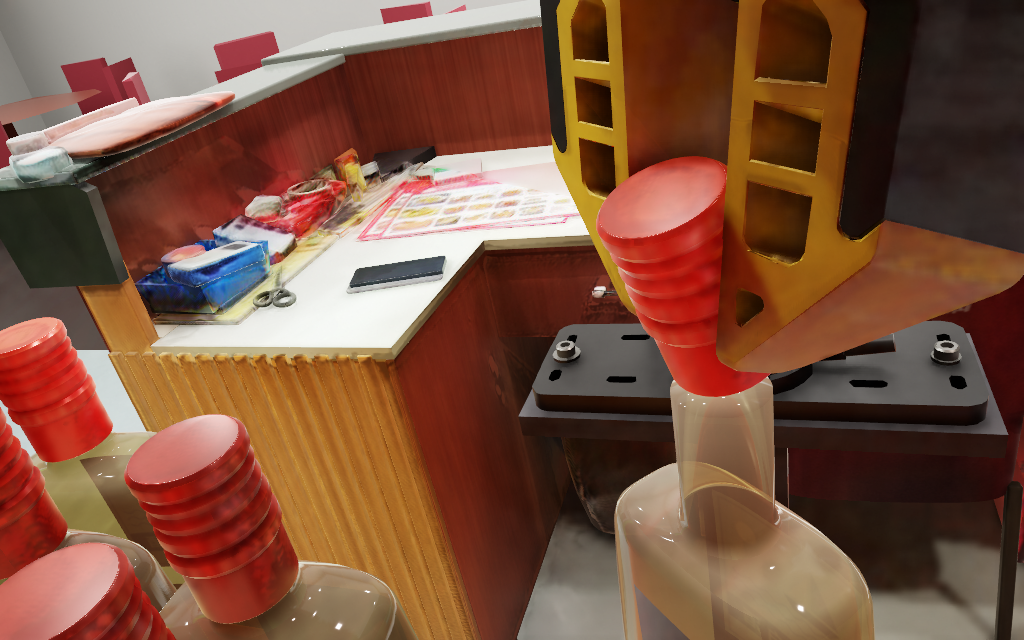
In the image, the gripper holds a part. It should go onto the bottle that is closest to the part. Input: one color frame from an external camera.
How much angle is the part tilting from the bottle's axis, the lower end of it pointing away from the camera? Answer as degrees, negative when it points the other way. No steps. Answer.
12

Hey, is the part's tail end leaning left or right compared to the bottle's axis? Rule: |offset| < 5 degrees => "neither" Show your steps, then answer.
Lower end at (726, 355)
30 mm back along its center line: (673, 228)
If it were straight, that would be at (717, 201)
The difference has a component of 44.6 px left
At about 6.36 px/mm, that's 44.6 / 6.36 = 7.0 mm
Its tail end leans asin(7.0 / 30) = 13° that way, so its lower end points right
=> Left

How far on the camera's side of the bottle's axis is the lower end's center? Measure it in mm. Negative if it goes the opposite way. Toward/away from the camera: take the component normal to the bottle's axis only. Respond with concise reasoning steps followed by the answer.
Lower end at (726, 355), bottle at (720, 388)
Gap along the axis ≈ 6.3 mm
Pushed straight on, it lands at (727, 384)
Its miss has a component of 4.1 px away from the camera
Scale that way ≈ 3.07 px/mm
Offset = 4.1 / 3.07 = 1.3 mm
=> -1.3
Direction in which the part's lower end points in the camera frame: [0.44, 0.71, 0.55]
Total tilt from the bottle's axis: 18 degrees
